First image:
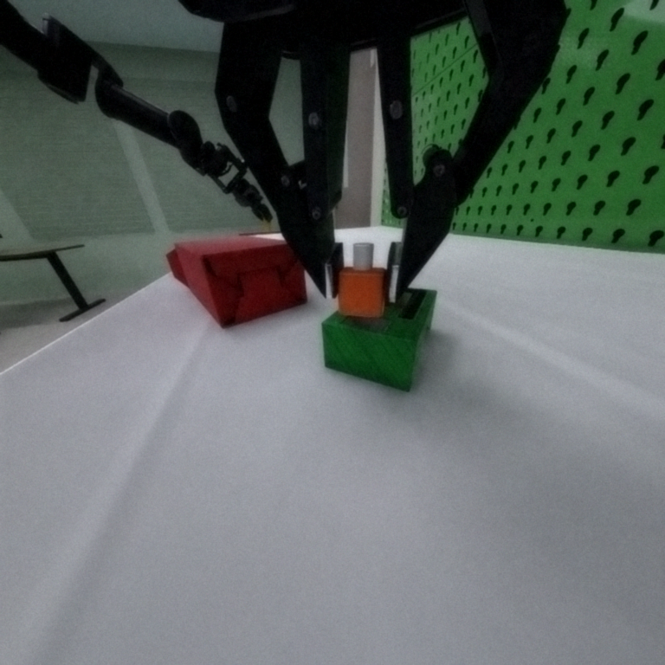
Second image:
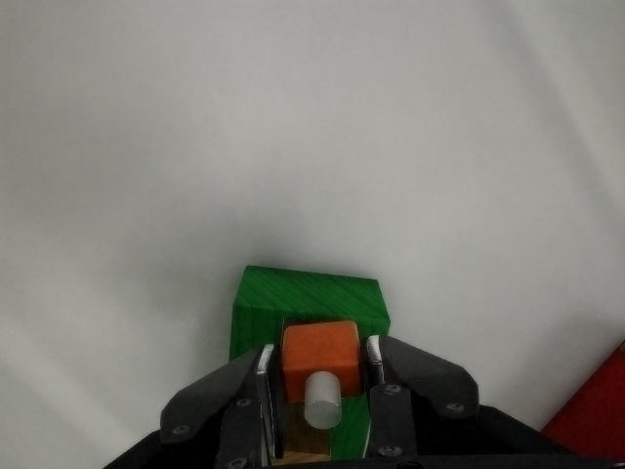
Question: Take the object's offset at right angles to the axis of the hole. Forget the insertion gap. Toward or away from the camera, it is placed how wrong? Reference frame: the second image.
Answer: Too much toward the camera
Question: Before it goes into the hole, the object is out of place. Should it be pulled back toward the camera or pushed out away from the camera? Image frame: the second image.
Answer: Pushed out
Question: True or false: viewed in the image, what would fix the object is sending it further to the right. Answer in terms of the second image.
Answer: False
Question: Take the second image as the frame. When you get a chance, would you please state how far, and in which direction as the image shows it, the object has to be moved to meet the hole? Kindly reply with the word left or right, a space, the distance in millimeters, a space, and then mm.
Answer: left 1.7 mm
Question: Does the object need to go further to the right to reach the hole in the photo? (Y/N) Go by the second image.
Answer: N
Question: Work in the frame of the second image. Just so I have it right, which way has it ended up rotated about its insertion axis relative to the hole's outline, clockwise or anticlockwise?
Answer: Anticlockwise
